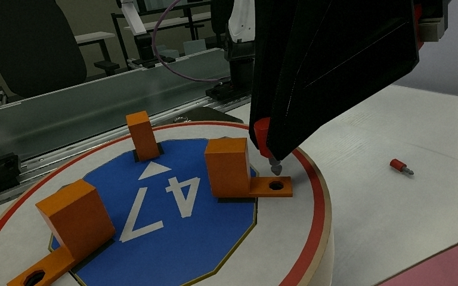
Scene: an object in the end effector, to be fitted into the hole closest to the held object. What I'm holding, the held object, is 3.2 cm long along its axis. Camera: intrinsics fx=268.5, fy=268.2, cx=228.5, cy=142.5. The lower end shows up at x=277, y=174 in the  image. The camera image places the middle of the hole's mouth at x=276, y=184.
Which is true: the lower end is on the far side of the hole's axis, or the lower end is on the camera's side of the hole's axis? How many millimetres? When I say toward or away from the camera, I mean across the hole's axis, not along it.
2.6 mm to the far side

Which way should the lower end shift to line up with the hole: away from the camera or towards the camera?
Towards

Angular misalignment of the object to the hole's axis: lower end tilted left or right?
Right

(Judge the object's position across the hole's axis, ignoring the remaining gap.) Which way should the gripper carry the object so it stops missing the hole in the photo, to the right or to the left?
It should carry it to the left.

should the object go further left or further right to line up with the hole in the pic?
further left

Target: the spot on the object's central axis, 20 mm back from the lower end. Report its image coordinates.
x=270, y=143

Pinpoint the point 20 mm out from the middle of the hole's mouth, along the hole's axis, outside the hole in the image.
x=274, y=152

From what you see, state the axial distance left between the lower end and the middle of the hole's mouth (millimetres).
4.5

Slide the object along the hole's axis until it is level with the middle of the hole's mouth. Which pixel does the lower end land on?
x=278, y=181
